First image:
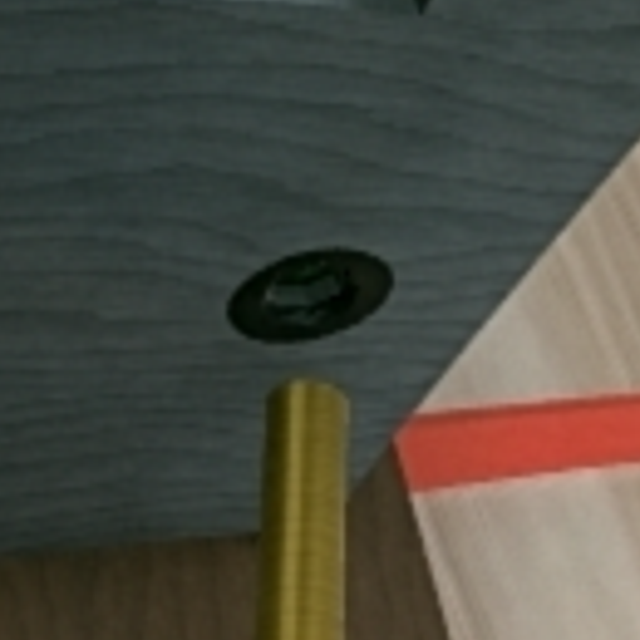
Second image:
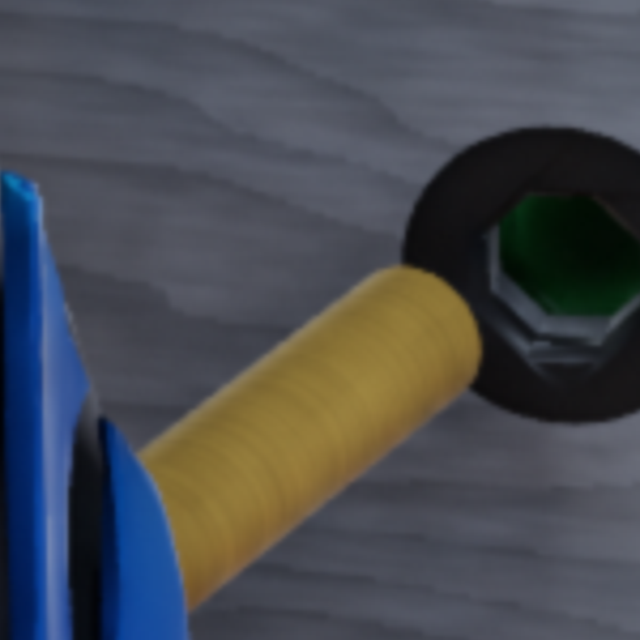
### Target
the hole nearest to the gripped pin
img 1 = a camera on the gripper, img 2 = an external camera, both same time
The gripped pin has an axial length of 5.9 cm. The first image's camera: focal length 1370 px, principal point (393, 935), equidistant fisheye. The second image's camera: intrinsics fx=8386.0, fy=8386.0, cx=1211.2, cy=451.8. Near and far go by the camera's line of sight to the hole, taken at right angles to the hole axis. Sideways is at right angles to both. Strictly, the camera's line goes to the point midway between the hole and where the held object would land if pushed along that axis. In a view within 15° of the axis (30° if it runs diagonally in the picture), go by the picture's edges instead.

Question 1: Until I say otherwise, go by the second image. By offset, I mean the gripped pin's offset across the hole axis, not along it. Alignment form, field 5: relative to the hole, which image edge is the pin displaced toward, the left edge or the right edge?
Left edge
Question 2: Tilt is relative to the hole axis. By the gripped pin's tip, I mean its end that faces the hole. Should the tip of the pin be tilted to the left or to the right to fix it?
The tip should be tilted to the left.
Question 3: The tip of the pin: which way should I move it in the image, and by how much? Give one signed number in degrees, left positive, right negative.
14°
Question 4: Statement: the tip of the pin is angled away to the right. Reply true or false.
true
